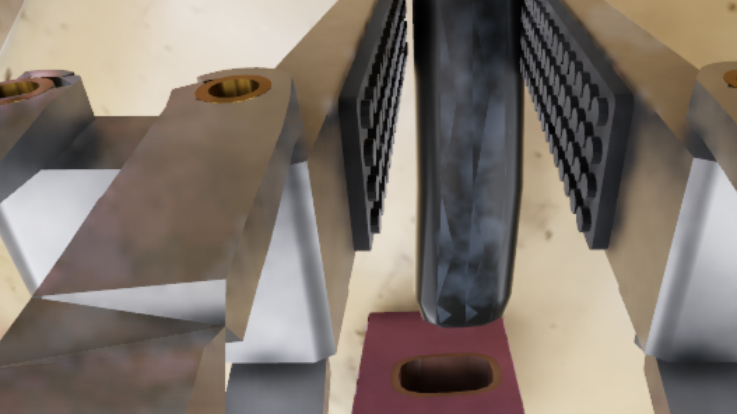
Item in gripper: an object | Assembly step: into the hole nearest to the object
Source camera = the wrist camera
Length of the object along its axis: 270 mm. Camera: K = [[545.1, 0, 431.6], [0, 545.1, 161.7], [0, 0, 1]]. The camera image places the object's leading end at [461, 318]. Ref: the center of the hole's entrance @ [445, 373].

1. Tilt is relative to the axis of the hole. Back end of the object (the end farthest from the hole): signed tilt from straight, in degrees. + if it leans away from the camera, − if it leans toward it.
-5°

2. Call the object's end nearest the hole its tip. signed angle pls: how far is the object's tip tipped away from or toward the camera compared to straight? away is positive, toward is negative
+5°

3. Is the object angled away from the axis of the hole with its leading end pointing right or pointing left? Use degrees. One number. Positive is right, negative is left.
-1

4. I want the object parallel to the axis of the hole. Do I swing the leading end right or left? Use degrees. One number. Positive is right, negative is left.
+1

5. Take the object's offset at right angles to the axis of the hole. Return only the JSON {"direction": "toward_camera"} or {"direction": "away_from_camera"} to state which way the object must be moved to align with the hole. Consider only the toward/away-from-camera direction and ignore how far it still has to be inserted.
{"direction": "away_from_camera"}

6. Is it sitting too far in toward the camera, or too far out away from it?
Too far in toward the camera
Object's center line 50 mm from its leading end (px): [463, 145]
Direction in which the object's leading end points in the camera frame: [0.01, 0.93, 0.38]
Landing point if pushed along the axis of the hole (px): [462, 381]
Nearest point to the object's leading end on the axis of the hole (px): [444, 311]
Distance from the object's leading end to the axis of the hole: 6 mm
